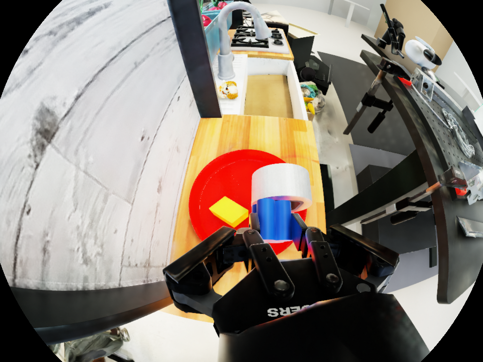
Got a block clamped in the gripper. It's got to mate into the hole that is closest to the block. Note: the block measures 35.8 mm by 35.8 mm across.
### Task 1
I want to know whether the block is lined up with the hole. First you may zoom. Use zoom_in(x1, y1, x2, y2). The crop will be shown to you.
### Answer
zoom_in(200, 160, 320, 280)
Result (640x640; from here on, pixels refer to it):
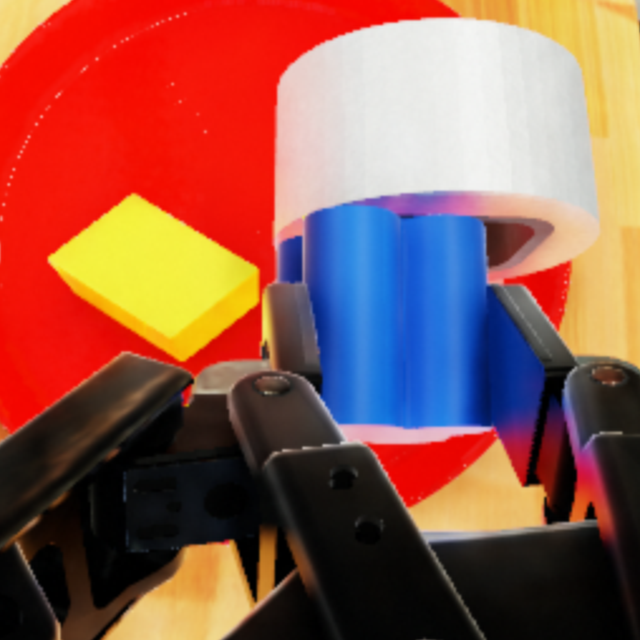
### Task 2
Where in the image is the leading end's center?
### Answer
(378, 237)
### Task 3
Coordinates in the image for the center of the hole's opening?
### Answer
(437, 247)
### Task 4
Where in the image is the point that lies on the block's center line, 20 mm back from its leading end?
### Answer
(379, 337)
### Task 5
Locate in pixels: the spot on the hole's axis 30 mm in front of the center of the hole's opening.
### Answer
(440, 381)
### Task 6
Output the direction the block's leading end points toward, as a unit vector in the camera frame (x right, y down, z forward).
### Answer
[0.04, -0.91, 0.42]
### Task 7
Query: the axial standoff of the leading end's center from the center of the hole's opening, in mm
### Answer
5
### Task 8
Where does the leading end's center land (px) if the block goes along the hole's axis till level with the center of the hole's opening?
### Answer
(377, 214)
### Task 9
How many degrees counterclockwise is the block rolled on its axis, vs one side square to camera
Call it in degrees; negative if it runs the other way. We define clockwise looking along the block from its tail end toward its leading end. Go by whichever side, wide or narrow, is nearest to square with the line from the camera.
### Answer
-21.8
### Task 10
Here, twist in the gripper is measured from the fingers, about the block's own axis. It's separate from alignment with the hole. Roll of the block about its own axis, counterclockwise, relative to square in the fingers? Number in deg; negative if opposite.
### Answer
-13.2
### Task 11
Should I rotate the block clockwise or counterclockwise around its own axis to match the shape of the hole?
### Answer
counterclockwise
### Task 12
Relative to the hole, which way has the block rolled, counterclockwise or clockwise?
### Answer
clockwise
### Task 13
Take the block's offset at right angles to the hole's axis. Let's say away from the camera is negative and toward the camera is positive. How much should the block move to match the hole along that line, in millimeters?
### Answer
-25 mm
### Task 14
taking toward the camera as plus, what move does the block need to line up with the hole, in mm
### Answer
-25 mm
